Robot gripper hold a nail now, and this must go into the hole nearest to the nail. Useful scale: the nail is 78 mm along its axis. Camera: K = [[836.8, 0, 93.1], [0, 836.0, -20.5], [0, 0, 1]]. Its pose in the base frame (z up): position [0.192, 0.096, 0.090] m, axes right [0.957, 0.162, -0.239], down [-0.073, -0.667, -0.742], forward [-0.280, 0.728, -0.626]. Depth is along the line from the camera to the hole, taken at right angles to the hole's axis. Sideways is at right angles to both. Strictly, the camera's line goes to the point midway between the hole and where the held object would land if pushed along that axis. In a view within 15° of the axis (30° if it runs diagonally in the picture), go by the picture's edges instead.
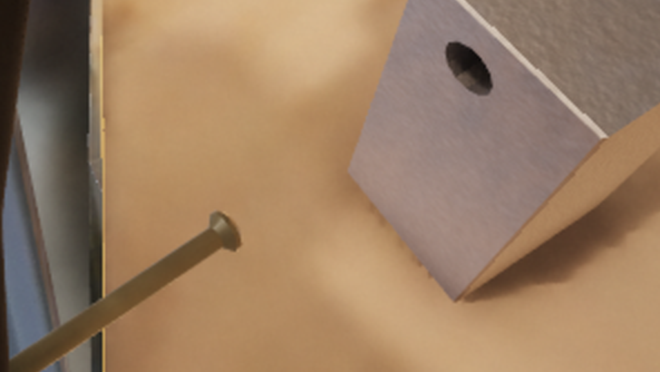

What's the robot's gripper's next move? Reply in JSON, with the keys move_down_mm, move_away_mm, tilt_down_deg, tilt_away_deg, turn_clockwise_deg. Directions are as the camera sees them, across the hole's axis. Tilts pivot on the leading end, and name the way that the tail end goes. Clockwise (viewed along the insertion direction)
{"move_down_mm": -1.2, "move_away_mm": -2.0, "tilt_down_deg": -2, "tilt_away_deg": 11, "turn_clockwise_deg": 0}

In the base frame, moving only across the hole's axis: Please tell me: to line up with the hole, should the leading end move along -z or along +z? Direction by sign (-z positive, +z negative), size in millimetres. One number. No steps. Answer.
-2.3

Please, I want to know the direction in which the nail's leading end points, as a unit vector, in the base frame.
[0.72, 0.68, -0.14]

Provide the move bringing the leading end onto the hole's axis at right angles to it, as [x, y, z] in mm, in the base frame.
[0.0, 0.0, 2.3]

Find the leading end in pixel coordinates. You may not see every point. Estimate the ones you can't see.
[231, 226]

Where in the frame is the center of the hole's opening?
[468, 68]

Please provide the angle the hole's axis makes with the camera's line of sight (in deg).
60

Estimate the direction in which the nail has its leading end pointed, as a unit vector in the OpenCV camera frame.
[0.83, -0.40, 0.39]

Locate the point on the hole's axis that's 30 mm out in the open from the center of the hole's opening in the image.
[256, 198]

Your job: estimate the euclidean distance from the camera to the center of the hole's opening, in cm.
10.8 cm

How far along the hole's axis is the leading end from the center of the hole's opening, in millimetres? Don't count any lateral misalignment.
33.6 mm

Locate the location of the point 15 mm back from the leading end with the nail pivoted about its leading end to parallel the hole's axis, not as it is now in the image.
[114, 298]

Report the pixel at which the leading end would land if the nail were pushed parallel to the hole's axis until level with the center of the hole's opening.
[467, 81]
